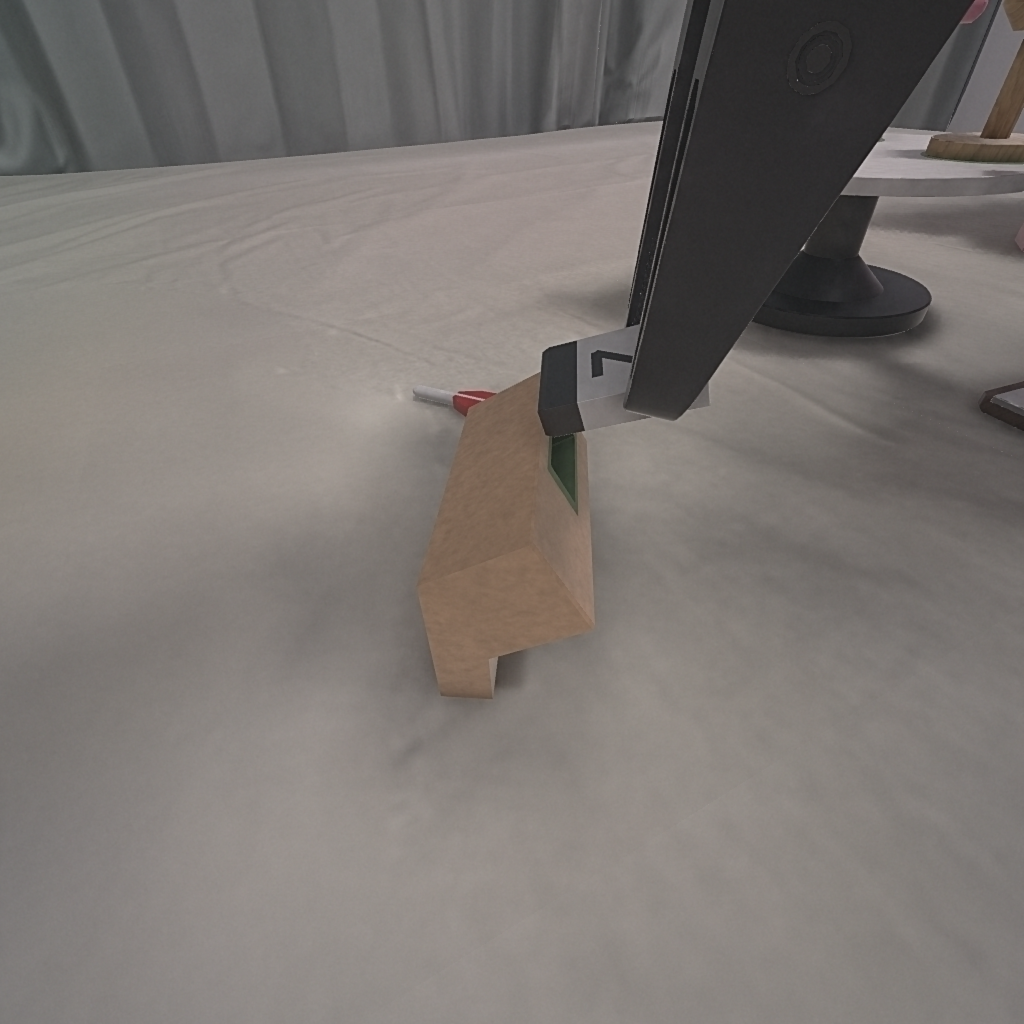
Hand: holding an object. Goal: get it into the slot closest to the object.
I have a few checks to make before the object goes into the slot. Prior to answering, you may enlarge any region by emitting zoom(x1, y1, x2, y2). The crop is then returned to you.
zoom(320, 180, 670, 530)
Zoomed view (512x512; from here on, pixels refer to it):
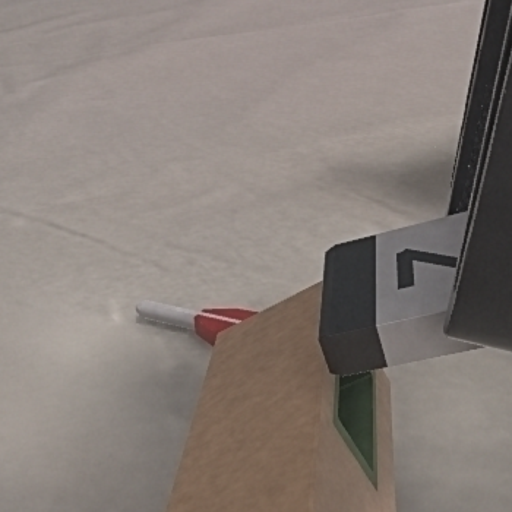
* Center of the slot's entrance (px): (356, 394)
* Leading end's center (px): (326, 310)
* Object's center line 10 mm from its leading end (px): (388, 296)
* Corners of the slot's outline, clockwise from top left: (342, 323), (372, 375), (373, 473), (337, 417)
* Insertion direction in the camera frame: [-0.86, 0.34, 0.39]
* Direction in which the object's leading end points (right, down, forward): [-0.95, 0.16, 0.28]
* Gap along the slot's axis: 4.6 mm
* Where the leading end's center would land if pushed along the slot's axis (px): (301, 322)
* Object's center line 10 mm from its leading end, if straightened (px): (383, 282)
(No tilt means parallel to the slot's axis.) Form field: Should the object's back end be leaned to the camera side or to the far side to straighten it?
The back end should be leaned 4° to the camera side.
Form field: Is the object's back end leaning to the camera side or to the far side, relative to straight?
The back end leans 4° to the far side.
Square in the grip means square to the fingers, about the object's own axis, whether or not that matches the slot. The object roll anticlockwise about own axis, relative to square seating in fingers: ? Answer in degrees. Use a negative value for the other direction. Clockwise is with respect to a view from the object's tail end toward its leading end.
+6
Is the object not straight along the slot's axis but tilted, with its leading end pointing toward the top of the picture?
Yes
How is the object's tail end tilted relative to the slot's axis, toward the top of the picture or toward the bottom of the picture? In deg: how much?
13 degrees down
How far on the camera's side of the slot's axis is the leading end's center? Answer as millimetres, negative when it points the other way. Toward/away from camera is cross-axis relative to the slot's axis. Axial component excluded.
+13.6
